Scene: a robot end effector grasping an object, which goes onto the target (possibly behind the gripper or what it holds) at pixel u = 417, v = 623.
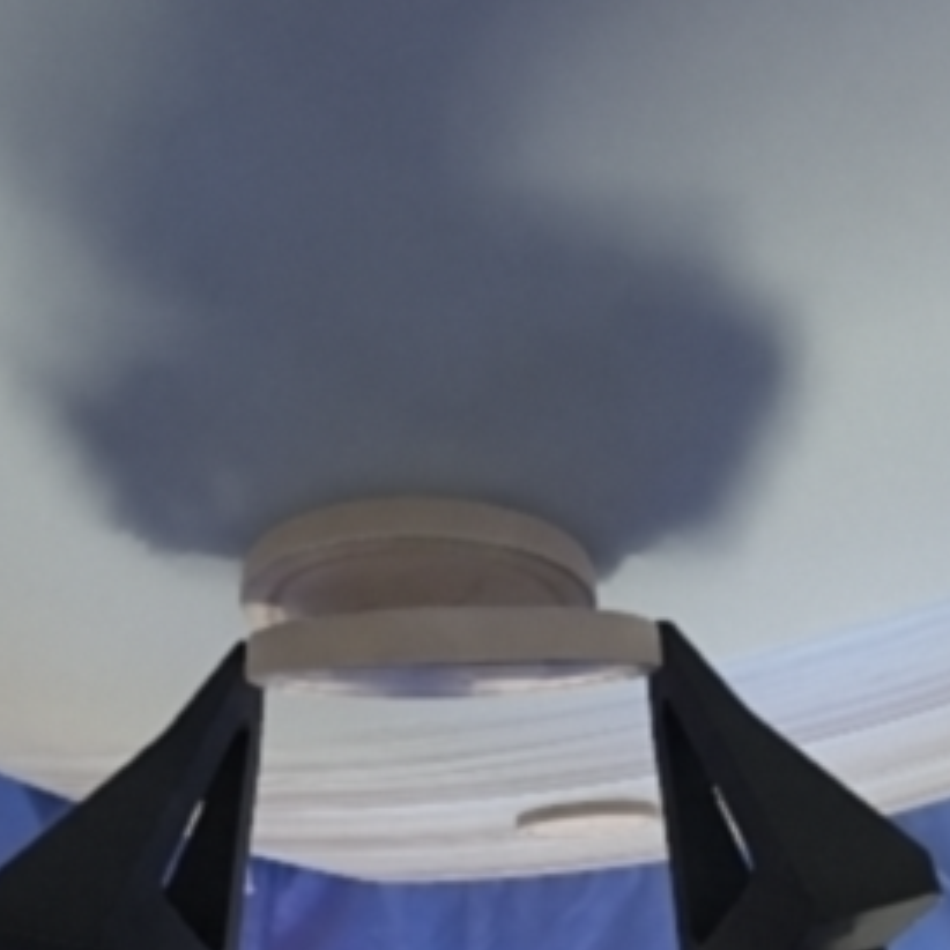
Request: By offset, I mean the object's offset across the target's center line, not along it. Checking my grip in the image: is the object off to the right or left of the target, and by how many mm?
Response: Right, 7 mm

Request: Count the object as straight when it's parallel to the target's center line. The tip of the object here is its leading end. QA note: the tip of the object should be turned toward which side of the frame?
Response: Right

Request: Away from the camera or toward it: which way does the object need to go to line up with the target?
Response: away

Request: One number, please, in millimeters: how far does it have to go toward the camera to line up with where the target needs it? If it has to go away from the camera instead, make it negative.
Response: -18 mm

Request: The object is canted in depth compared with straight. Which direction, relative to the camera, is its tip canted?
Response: Toward the camera

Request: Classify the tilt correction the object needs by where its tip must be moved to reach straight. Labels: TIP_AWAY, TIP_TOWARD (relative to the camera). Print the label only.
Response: TIP_AWAY
